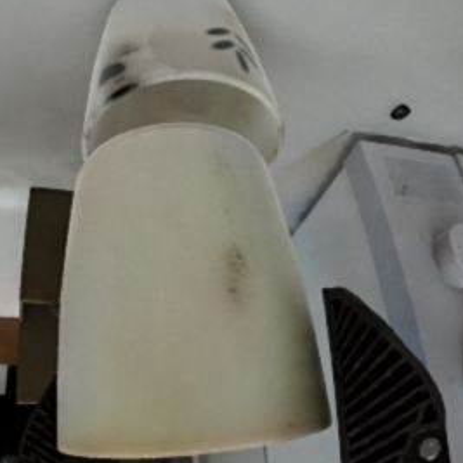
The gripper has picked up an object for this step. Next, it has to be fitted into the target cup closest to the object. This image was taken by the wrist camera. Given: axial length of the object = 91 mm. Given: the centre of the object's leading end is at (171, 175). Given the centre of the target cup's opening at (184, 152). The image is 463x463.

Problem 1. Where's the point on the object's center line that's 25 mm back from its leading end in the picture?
(177, 239)
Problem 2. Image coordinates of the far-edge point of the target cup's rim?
(188, 204)
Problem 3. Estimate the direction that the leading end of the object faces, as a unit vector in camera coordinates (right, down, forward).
[-0.09, -0.93, 0.35]
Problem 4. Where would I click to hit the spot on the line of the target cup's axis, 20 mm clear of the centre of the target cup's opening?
(188, 193)
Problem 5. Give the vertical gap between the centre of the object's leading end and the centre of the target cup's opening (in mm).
17.2
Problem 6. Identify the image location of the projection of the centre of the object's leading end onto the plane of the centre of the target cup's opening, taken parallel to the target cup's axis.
(168, 140)
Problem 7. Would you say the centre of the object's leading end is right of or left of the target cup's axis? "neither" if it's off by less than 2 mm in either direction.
left
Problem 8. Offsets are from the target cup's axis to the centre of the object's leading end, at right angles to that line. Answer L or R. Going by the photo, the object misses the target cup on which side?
L
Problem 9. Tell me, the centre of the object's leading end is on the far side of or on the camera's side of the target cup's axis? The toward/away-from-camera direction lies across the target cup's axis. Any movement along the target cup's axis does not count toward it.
camera's side
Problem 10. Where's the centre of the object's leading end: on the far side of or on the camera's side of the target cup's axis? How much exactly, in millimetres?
8.1 mm to the camera's side
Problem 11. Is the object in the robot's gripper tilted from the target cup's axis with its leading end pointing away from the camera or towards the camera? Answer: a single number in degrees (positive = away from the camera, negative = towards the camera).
-5
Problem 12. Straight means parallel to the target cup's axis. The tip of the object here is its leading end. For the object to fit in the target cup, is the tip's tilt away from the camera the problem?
No
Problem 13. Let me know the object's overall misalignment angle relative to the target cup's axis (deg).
5
